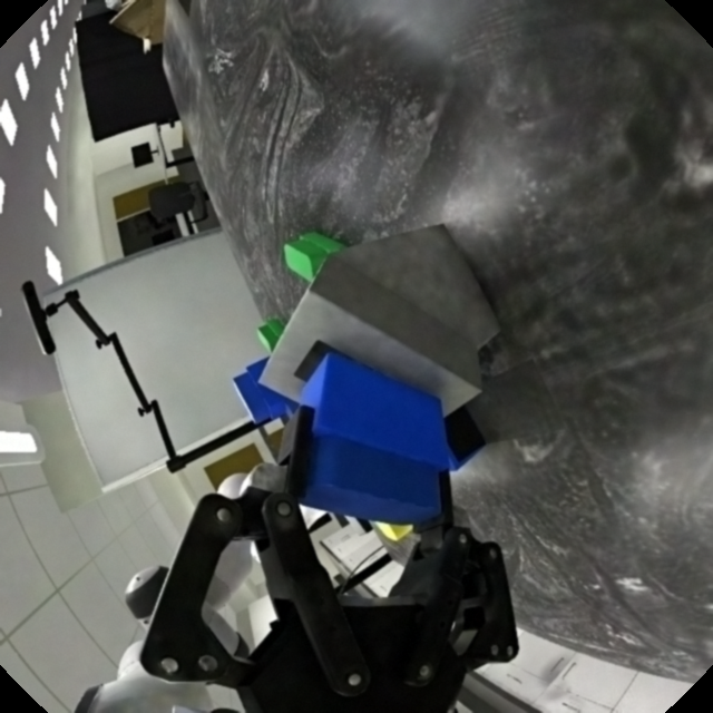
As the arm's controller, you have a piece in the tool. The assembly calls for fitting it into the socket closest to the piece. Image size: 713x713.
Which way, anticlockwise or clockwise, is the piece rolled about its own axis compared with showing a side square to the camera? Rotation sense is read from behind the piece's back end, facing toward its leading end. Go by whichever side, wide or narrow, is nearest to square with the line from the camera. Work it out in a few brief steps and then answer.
Across its leading end, its midline runs from (314, 371) to (423, 414)
Square to the camera, that would run from (309, 393) to (436, 395)
So it's rolled about 31° clockwise
Answer: clockwise
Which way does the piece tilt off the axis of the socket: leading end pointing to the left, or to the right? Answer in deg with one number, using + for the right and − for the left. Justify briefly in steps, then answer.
Leading end at (372, 395)
50 mm back along its center line: (370, 490)
If it were straight, that would be at (354, 488)
The difference has a component of 15.3 px to the right
At about 2.46 px/mm, that's 15.3 / 2.46 = 6.2 mm
Its back end leans asin(6.2 / 50) = 7° that way, so its leading end points to the left
Answer: -7
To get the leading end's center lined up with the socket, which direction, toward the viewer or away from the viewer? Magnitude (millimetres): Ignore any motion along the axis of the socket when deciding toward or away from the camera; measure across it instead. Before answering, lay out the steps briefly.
Leading end at (372, 395), socket at (359, 387)
Gap along the axis ≈ 6.8 mm
Pushed straight in, it lands at (374, 384)
Its miss has a component of 5.2 px toward the viewer
Scale that way ≈ 1.25 px/mm
Offset = 5.2 / 1.25 = 4.2 mm
Answer: 4.2 mm away
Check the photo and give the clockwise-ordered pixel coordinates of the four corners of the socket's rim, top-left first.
(317, 339), (427, 398), (392, 424), (292, 375)
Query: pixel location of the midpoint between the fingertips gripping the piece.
(370, 431)
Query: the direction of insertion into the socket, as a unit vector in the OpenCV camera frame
[0.17, -0.69, 0.70]
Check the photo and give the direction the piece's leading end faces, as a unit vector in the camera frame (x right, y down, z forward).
[0.05, -0.70, 0.71]
